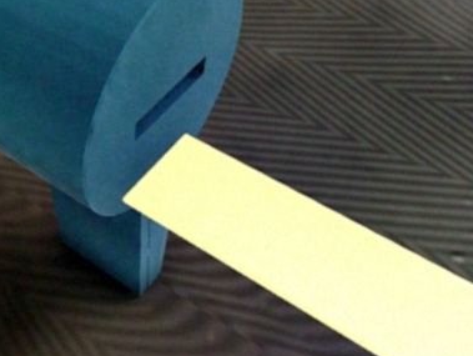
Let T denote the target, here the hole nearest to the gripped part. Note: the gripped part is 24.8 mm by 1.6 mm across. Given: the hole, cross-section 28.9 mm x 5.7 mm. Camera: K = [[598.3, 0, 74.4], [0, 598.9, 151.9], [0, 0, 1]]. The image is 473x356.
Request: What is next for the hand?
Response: Tilt the gripped part's back end 3° nearer to the camera, pivoting on its leading end. Turn it 6° anticlockwise, as seen from its back end. Move the gripped part 15 mm toward the top of the picture and 10 mm further from the camera. Then guide it straight in.
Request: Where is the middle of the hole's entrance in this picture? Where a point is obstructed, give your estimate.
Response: (171, 97)
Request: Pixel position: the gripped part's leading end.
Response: (155, 165)
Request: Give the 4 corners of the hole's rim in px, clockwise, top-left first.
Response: (135, 123), (206, 55), (203, 73), (134, 141)
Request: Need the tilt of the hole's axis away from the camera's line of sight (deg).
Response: 69
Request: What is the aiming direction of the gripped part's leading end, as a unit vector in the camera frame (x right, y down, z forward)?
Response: [-0.79, -0.47, 0.40]
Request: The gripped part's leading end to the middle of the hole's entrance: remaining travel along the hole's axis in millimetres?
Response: 8 mm
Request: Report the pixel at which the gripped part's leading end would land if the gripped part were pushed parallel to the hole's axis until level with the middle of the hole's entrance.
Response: (125, 148)
